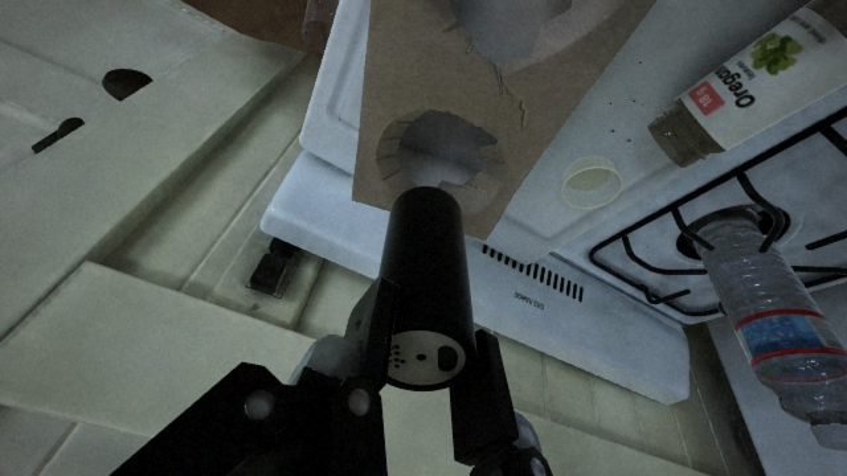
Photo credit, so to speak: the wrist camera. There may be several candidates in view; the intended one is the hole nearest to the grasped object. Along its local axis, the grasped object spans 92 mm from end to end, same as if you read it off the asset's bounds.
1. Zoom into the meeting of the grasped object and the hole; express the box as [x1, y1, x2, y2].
[220, 66, 630, 476]
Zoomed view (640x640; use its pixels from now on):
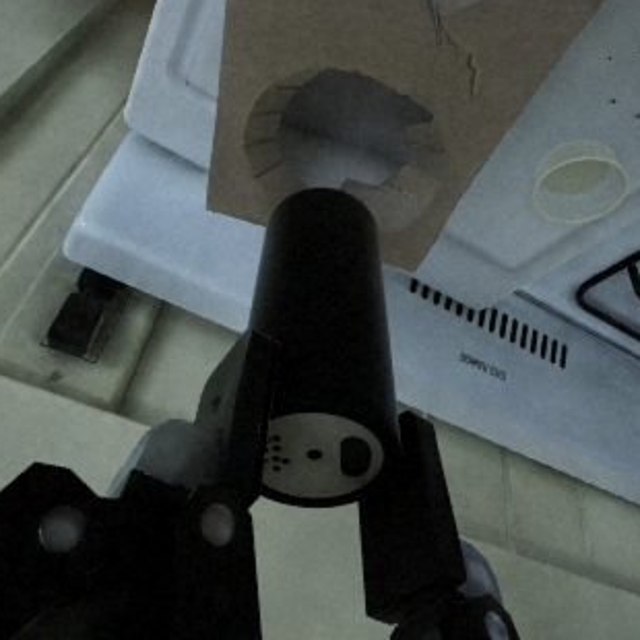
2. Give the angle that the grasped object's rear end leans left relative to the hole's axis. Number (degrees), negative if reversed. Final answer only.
-6
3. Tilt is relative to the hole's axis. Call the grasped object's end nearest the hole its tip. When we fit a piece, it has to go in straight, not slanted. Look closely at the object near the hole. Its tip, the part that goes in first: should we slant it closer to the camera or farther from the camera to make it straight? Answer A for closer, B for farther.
A
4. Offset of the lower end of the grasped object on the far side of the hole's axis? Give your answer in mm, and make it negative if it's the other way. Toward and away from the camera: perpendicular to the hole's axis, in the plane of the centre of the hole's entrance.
3.1
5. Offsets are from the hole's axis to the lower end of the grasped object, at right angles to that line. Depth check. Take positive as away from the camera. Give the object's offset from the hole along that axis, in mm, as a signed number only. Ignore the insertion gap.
+3.1
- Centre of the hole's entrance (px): (343, 162)
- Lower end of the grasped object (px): (321, 237)
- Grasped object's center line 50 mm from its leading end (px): (318, 329)
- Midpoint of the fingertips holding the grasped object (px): (320, 397)
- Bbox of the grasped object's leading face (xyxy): [265, 186, 378, 283]
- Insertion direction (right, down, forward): [0.18, -0.76, 0.62]
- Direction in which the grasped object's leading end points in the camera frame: [0.03, -0.56, 0.83]
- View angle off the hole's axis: 39°
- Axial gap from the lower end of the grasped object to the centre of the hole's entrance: 39.8 mm
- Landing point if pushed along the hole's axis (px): (338, 167)
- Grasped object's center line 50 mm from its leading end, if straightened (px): (292, 358)
